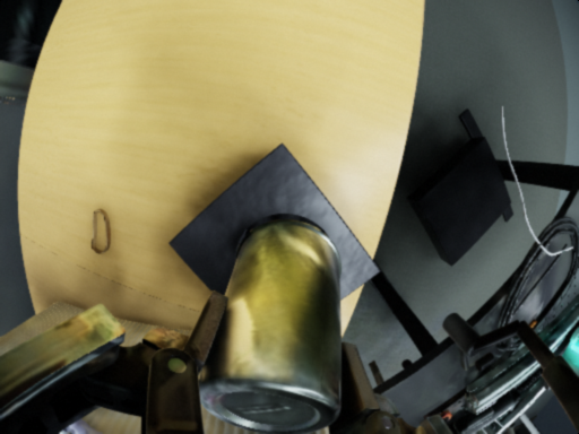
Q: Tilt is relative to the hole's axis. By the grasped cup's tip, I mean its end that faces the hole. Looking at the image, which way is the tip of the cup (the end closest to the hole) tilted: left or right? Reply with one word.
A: right
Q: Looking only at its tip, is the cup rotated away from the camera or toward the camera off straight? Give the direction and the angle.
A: Toward the camera, 10°
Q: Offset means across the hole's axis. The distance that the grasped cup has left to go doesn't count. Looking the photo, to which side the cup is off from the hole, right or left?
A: Right
